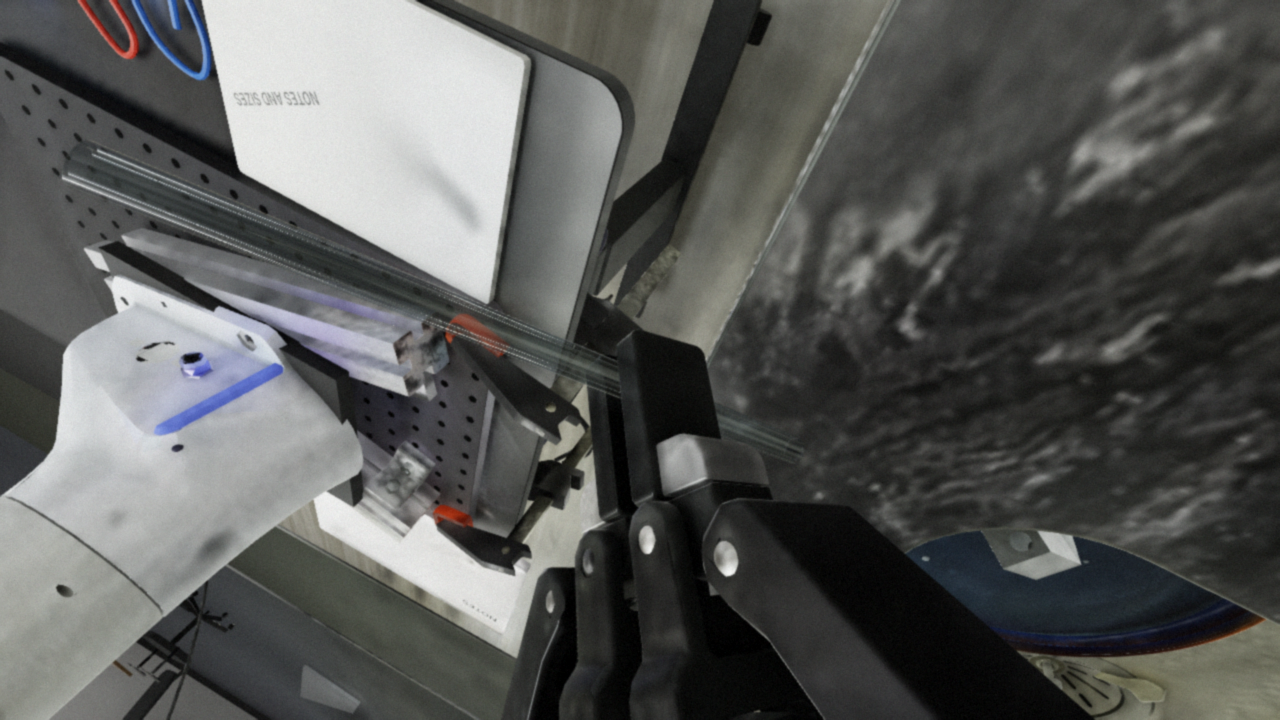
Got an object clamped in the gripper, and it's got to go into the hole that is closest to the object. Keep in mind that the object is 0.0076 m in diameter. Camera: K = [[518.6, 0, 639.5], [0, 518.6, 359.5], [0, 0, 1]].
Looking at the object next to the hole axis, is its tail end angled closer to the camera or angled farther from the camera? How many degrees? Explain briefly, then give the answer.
Leading end at [794, 450]
50 mm back along its center line: [645, 390]
If it were straight, that would be at [658, 394]
The difference has a component of 14.7 px farther from the camera
At about 2.55 px/mm, that's 14.7 / 2.55 = 5.8 mm
Its tail end leans asin(5.8 / 50) = 7° that way, so its leading end points closer to the camera
=> 7 deg farther
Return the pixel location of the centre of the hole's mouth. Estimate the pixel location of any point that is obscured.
[1020, 541]
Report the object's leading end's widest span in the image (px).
28
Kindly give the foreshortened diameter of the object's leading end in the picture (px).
20
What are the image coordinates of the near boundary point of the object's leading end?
[804, 454]
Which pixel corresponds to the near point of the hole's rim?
[1031, 545]
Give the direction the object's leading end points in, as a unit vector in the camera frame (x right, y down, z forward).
[0.82, 0.35, 0.44]
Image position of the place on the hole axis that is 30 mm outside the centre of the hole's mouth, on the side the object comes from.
[993, 530]
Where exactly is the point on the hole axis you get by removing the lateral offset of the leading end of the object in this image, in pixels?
[796, 447]
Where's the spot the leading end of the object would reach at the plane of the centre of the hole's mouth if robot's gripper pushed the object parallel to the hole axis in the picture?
[1019, 542]
